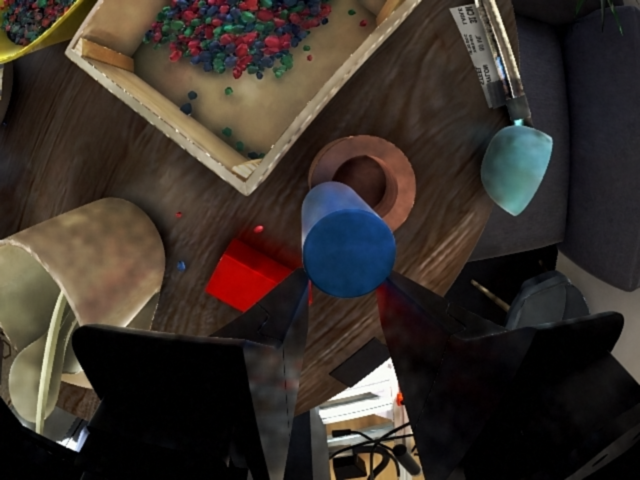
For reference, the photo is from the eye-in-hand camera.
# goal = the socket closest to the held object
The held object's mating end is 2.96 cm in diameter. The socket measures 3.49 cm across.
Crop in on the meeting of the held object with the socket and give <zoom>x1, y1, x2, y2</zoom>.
<zoom>210, 70, 430, 290</zoom>
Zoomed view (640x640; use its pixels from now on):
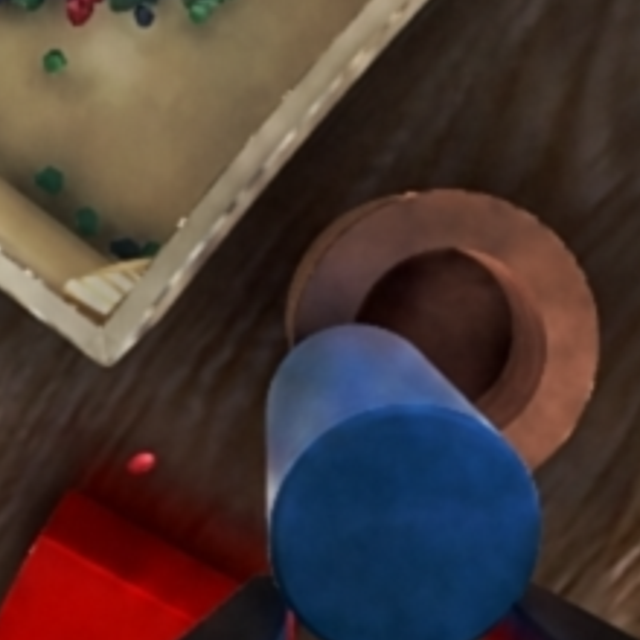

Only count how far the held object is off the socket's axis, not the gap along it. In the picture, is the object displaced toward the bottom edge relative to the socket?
Yes

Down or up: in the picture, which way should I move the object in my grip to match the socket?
up

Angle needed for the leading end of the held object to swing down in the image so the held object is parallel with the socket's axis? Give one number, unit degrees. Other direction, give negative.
1

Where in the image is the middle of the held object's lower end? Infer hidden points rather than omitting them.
[354, 410]

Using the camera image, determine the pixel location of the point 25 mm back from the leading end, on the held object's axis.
[371, 450]

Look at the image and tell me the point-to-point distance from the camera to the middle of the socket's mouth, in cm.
15.4 cm

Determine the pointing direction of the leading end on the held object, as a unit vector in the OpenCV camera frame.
[-0.06, -0.32, 0.95]

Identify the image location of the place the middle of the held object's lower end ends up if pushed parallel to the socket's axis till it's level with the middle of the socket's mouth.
[352, 405]
